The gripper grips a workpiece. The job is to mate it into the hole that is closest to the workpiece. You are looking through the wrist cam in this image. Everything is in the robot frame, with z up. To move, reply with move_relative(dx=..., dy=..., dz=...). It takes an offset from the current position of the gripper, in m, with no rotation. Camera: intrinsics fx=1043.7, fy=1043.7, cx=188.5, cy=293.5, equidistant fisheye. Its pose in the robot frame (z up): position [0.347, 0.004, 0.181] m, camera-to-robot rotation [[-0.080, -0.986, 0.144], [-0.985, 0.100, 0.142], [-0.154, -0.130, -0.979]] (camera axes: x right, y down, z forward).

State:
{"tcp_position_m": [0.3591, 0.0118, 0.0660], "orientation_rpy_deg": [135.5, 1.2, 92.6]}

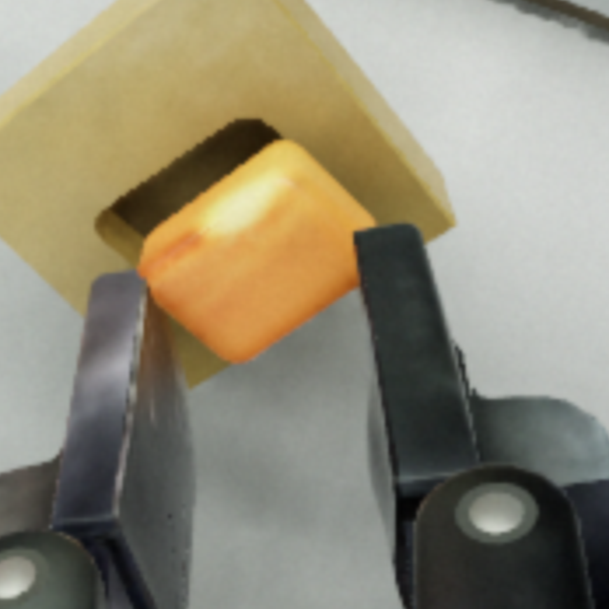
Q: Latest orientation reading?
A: [135.5, 1.2, 92.6]

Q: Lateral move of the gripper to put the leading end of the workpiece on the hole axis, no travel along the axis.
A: move_relative(dx=-0.0002, dy=0.0041, dz=-0.0002)
